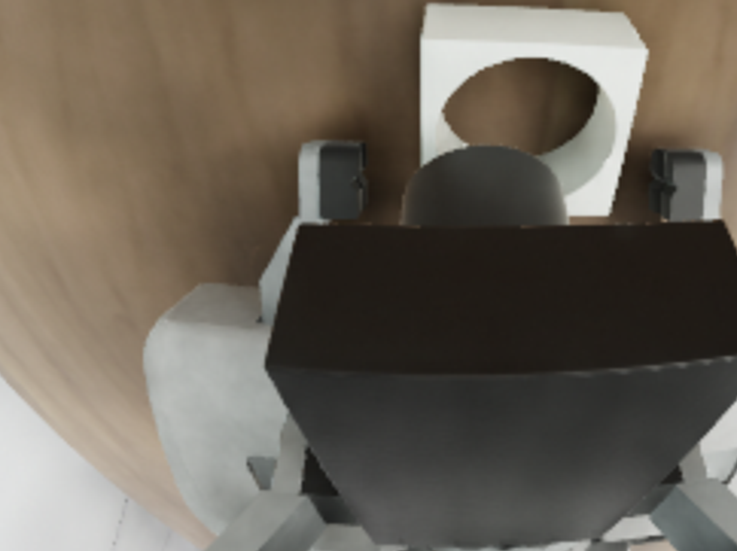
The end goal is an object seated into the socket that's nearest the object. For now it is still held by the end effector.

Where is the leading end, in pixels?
(483, 206)
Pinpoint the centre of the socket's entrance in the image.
(527, 138)
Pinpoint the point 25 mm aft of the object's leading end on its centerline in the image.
(488, 297)
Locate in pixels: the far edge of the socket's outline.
(531, 206)
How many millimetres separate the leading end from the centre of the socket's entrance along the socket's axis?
9.6 mm
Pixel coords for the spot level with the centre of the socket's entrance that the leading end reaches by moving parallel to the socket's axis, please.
(482, 178)
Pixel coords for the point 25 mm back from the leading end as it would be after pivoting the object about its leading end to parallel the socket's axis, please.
(487, 293)
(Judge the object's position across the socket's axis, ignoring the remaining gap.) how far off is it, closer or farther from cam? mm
farther, 10.3 mm
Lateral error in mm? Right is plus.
-11.2 mm
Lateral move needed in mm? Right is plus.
11.2 mm
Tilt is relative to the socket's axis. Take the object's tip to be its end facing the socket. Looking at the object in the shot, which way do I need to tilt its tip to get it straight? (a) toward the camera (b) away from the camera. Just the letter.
b
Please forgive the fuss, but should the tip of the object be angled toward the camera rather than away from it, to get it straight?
No
